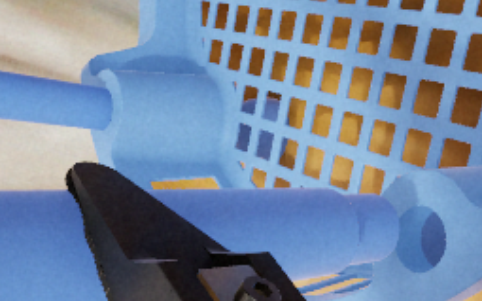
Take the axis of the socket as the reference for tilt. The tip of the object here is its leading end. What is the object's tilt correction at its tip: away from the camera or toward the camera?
The tip needs 7° toward the camera.

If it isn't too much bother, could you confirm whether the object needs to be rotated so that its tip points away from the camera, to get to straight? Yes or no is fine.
No

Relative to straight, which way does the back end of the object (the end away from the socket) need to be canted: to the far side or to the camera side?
Far side

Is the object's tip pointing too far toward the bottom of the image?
No

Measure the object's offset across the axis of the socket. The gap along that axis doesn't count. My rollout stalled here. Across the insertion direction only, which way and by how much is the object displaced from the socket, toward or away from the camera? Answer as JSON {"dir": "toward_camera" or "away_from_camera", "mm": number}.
{"dir": "away_from_camera", "mm": 2}

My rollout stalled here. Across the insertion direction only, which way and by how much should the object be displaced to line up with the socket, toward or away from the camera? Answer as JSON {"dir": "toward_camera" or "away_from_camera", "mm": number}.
{"dir": "toward_camera", "mm": 2}

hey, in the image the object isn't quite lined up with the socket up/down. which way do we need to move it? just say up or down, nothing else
down

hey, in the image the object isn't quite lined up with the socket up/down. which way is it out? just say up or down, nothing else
up

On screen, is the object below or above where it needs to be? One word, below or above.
above
